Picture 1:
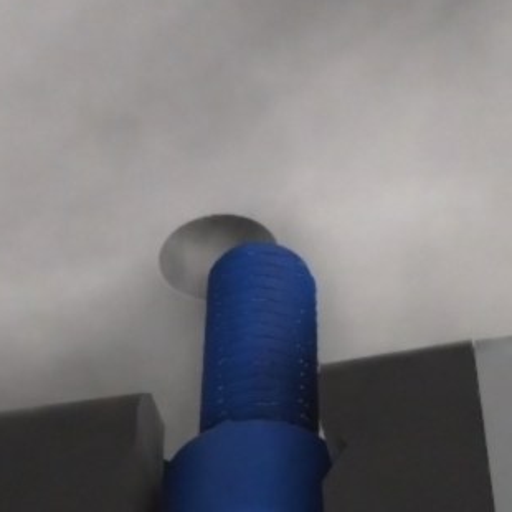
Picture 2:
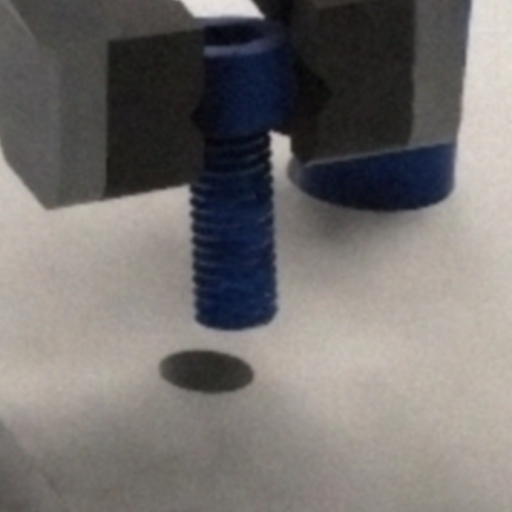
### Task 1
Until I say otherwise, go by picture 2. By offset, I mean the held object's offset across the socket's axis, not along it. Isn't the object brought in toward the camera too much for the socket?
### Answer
No
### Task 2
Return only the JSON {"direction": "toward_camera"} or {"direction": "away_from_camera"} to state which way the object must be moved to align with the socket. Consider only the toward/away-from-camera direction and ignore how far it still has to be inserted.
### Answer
{"direction": "toward_camera"}
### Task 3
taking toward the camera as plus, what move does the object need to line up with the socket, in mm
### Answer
+2 mm
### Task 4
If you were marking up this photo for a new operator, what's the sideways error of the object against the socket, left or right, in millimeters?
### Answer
Right, 2 mm
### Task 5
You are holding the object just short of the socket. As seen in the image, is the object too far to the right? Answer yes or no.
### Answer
Yes
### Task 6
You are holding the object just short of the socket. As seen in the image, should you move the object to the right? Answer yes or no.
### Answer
No
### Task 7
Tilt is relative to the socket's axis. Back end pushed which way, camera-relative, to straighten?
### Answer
Toward the camera.
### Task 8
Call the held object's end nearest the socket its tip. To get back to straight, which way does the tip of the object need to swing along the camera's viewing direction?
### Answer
Away from the camera
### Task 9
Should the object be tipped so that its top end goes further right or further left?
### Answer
right
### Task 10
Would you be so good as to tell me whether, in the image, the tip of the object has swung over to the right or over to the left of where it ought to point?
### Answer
It has swung 7° over to the right.
